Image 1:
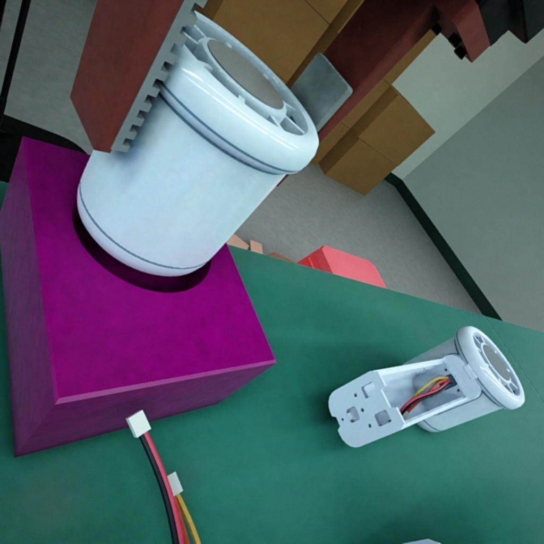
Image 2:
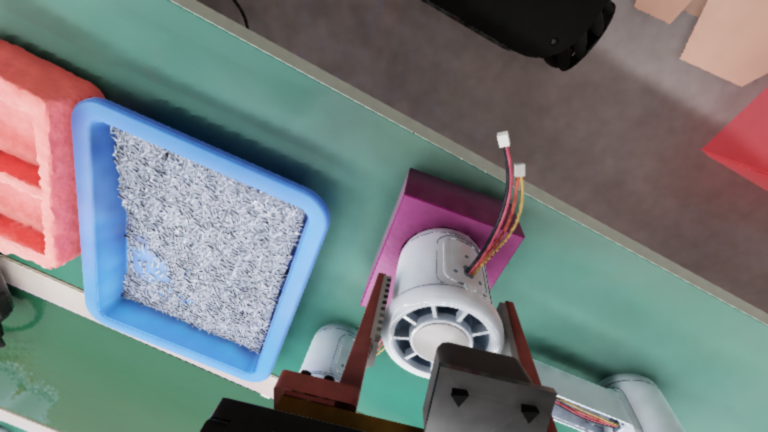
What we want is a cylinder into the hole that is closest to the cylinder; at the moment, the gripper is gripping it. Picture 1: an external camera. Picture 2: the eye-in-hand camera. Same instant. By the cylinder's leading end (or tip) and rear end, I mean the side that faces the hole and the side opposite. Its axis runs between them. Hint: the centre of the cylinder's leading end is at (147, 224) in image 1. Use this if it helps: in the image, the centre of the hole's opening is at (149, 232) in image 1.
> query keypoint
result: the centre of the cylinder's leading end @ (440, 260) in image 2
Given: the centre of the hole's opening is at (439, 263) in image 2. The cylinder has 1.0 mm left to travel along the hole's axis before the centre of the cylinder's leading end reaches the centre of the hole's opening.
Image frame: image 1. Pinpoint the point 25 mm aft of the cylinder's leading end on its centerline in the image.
(180, 176)
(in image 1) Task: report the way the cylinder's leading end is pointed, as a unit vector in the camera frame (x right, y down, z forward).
[-0.62, 0.57, 0.54]
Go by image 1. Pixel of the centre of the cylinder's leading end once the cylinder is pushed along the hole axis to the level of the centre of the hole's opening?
(146, 226)
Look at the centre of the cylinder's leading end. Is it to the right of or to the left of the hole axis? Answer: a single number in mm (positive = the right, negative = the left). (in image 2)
0.4
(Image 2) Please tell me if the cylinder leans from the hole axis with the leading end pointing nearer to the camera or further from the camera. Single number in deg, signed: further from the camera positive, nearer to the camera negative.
0
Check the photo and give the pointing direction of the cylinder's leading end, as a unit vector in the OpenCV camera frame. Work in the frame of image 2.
[0.14, -0.48, 0.87]
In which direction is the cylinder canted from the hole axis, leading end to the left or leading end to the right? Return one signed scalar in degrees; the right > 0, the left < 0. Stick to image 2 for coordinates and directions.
0
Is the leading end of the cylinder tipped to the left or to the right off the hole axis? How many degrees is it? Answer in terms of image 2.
0 degrees
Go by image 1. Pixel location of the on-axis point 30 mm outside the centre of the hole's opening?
(189, 173)
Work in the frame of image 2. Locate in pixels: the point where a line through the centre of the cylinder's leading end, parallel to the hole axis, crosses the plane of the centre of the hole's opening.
(440, 259)
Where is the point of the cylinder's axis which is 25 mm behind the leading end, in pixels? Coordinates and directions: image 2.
(440, 287)
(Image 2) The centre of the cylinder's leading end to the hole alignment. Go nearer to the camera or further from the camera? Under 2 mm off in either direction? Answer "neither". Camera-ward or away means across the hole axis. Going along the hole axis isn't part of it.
Further
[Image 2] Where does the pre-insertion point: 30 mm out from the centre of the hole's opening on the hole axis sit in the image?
(439, 295)
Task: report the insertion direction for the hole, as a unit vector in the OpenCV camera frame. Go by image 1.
[-0.62, 0.57, 0.54]
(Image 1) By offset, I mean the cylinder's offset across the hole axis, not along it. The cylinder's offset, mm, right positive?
-2.1 mm
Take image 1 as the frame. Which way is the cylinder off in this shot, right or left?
It's off to the left.
